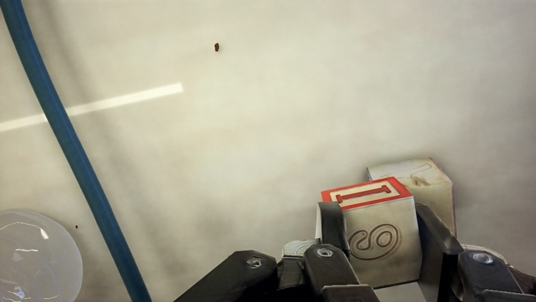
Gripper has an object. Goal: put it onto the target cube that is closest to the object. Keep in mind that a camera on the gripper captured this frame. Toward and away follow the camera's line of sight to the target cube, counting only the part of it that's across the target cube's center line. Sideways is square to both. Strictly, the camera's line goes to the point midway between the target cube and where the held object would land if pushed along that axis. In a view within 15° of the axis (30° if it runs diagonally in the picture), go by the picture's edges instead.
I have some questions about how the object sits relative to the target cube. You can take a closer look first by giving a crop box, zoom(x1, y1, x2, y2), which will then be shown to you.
zoom(170, 2, 470, 302)
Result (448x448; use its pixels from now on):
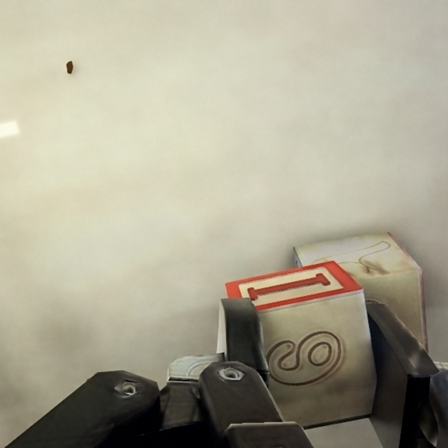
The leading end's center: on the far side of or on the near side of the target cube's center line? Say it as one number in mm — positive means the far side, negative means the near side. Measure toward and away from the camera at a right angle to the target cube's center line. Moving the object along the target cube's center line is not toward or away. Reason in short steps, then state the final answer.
Leading end at (288, 325), target cube at (371, 327)
Gap along the axis ≈ 5.6 mm
Pushed straight on, it lands at (285, 316)
Its miss has a component of 44.5 px to the near side
Scale that way ≈ 3.24 px/mm
Offset = 44.5 / 3.24 = 13.7 mm
Answer: -13.7
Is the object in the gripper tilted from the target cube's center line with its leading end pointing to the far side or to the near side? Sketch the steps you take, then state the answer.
If it were straight, the object would be seen about 28° from end-on
It's seen about 20° from end-on
Its tail end leans 28 - 20 = 8° to the near side, so its leading end points to the far side
Answer: far side
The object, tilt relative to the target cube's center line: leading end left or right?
left
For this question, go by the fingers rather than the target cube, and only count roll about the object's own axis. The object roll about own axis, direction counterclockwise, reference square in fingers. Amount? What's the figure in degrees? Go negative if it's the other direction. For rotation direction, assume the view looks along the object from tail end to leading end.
13
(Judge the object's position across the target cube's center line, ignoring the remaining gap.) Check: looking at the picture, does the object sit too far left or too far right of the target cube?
Too far left
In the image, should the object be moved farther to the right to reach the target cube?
Yes
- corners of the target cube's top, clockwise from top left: (310, 285), (423, 268), (430, 367), (322, 382)
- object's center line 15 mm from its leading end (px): (298, 344)
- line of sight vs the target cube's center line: 31°
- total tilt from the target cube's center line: 9°
